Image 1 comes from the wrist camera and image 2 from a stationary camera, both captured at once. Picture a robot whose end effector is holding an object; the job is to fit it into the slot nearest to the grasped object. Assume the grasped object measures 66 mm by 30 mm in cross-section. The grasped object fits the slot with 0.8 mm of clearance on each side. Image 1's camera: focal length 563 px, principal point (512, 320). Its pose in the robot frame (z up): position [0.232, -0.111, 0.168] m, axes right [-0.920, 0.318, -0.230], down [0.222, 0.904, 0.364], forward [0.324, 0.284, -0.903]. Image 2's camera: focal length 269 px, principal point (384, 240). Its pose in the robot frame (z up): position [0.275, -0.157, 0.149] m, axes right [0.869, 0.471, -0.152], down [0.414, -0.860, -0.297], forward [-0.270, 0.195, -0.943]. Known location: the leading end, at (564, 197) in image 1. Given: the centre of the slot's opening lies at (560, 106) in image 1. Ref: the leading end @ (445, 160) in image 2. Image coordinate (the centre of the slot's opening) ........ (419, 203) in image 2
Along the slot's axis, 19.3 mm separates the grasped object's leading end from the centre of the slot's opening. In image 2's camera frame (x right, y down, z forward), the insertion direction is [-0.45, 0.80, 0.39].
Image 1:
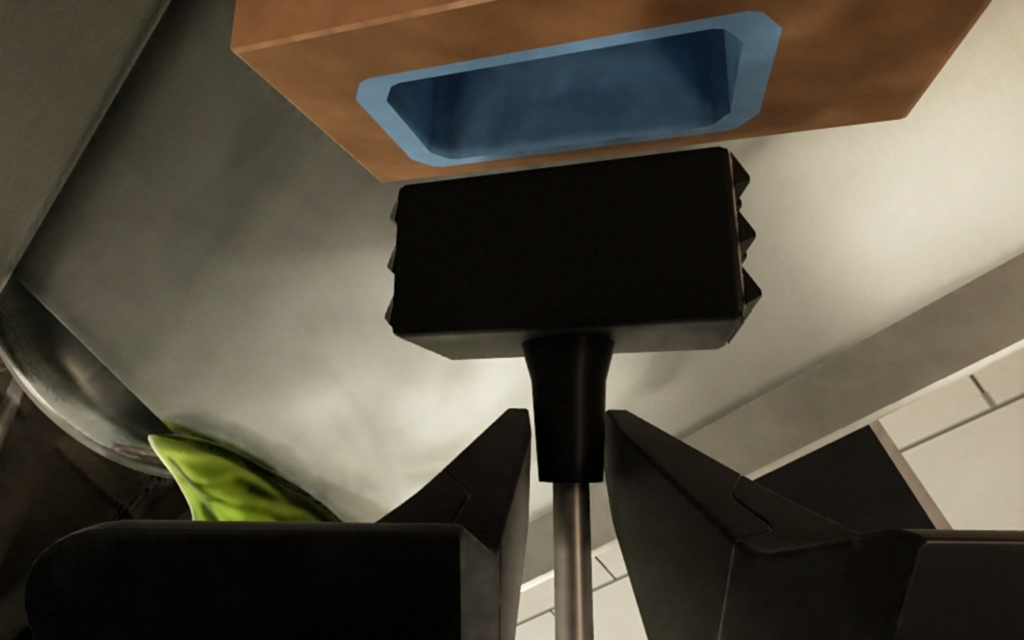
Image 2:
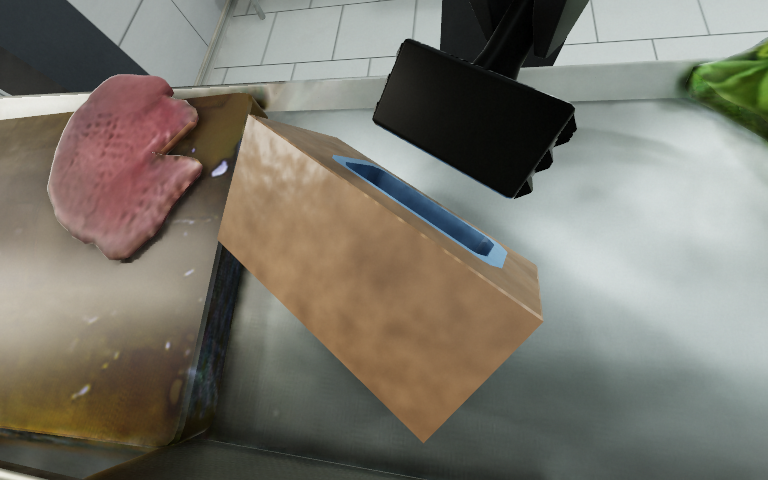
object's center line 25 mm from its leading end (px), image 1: (567, 318)
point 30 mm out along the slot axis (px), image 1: (561, 245)
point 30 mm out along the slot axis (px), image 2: (459, 134)
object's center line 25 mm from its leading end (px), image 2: (481, 95)
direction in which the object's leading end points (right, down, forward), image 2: [-0.43, 0.81, 0.40]
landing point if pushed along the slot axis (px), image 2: (420, 202)
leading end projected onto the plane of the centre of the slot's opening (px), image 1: (563, 111)

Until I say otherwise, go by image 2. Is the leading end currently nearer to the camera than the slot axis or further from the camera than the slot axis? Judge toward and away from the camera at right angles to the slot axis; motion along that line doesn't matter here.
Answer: further

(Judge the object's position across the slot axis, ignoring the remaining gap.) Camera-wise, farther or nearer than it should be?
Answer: Farther

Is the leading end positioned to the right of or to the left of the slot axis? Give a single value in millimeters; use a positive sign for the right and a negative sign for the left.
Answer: 0

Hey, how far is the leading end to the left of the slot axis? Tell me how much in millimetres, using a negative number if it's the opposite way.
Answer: 0

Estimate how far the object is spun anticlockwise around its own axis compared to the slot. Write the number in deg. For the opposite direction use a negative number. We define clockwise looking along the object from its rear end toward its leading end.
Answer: -1

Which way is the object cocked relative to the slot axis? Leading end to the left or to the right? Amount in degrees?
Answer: 1 degree right

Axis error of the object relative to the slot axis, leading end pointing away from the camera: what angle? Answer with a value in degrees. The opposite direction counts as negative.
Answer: 1

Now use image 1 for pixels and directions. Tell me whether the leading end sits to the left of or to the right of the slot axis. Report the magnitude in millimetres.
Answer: 1 mm right

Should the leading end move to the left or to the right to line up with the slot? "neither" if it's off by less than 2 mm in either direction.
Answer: neither

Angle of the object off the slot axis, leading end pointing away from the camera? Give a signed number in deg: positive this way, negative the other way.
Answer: 1
